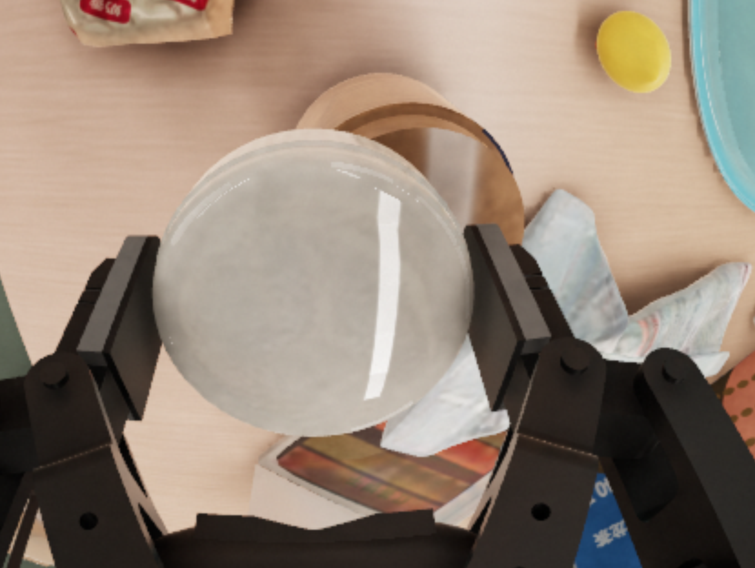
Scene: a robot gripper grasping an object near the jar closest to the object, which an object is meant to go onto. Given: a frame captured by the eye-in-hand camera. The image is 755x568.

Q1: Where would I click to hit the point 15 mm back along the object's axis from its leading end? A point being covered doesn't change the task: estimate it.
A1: (313, 301)
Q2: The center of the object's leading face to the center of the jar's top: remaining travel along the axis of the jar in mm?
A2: 9.3 mm
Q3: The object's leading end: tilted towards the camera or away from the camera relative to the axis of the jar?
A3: Away
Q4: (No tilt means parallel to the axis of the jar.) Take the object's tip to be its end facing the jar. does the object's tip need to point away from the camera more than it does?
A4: no
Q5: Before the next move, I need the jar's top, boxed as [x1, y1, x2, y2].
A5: [295, 126, 524, 337]
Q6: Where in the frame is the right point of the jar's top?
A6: (525, 212)
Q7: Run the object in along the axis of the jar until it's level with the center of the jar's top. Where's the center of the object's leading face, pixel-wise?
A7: (312, 253)
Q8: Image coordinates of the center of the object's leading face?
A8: (313, 271)
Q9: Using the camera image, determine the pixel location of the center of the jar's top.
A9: (415, 242)
